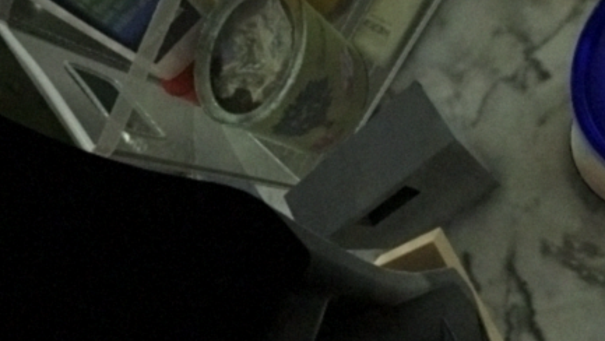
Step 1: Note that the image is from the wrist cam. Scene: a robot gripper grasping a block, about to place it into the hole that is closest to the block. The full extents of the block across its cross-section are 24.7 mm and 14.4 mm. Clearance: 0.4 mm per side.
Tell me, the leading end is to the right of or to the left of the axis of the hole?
Left
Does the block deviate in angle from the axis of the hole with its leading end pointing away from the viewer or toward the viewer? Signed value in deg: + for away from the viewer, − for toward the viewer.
-23
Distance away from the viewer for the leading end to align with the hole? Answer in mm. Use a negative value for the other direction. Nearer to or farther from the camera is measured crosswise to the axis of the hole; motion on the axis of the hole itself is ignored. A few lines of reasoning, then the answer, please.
Leading end at (403, 248), hole at (388, 207)
Gap along the axis ≈ 20.4 mm
Pushed straight in, it lands at (375, 197)
Its miss has a component of 15.6 px toward the viewer
Scale that way ≈ 1.0 px/mm
Offset = 15.6 / 1.0 = 15.6 mm
Final answer: +15.6
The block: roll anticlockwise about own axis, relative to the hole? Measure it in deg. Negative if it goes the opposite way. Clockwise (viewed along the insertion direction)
+1
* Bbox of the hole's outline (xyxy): [353, 185, 421, 226]
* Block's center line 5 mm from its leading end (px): (411, 261)
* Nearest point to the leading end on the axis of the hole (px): (413, 253)
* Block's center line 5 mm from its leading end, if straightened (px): (411, 262)
